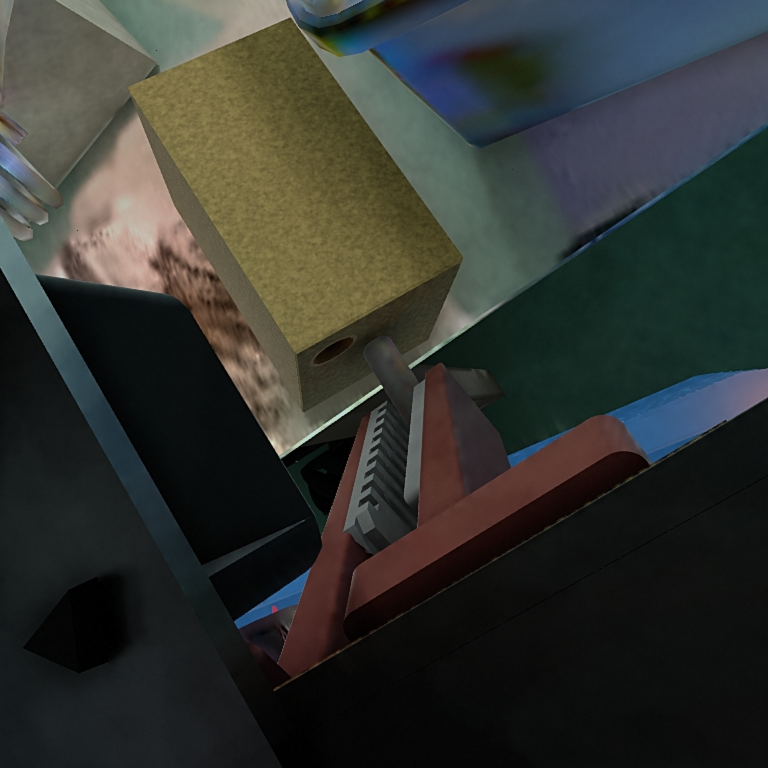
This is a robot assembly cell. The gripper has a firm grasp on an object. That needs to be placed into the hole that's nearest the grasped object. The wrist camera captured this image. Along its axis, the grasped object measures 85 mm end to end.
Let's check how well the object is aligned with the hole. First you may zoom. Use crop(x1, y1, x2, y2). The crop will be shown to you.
crop(310, 320, 490, 500)
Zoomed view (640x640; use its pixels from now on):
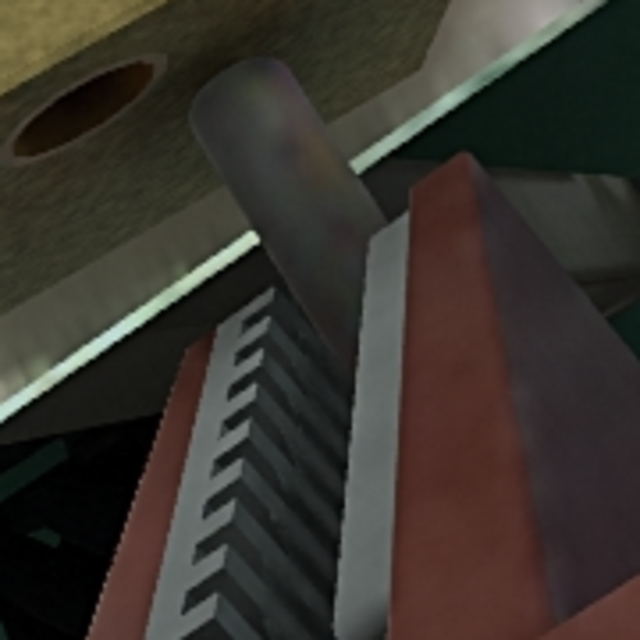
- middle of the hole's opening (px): x=83, y=109
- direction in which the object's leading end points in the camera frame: [-0.55, -0.81, 0.19]
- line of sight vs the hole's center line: 74°
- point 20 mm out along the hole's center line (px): x=286, y=423

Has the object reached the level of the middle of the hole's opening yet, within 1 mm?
yes
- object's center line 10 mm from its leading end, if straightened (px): x=319, y=221
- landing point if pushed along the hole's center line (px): x=215, y=64

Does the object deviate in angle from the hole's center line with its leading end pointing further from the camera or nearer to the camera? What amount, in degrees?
0°

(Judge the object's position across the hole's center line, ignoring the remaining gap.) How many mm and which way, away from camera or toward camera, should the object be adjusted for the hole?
7 mm toward the camera.

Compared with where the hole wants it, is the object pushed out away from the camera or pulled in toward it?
Pushed out
